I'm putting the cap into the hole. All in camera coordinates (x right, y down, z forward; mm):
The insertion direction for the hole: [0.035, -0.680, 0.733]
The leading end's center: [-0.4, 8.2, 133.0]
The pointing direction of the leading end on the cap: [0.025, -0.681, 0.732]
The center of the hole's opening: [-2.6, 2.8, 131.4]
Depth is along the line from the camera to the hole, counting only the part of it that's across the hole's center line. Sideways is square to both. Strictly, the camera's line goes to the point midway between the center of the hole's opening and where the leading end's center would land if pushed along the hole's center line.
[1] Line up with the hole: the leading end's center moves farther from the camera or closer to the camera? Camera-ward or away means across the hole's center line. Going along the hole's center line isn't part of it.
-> closer
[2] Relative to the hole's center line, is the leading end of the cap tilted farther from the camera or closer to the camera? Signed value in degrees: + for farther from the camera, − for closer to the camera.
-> 0
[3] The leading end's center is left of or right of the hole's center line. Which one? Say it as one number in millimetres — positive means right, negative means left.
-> 2.6
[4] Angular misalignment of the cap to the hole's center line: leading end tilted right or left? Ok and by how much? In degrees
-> left, 1°
